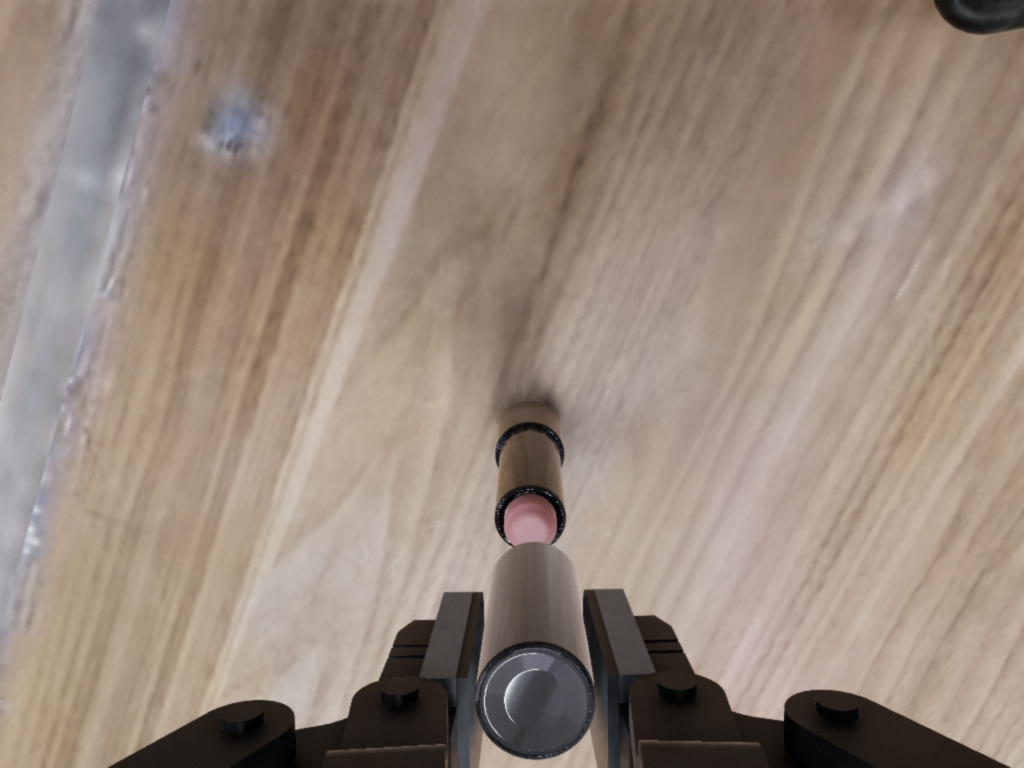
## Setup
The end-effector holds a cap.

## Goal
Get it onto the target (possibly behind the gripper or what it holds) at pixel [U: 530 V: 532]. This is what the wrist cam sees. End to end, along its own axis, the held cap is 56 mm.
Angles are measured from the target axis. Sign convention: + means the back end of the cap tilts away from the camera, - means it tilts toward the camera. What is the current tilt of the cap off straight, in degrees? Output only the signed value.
-11
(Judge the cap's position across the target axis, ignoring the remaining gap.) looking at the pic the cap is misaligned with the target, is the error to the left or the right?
to the right
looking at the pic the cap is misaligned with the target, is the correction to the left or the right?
to the left
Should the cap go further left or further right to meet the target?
left
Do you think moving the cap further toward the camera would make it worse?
No
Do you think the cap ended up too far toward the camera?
No
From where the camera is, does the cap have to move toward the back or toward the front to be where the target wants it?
front
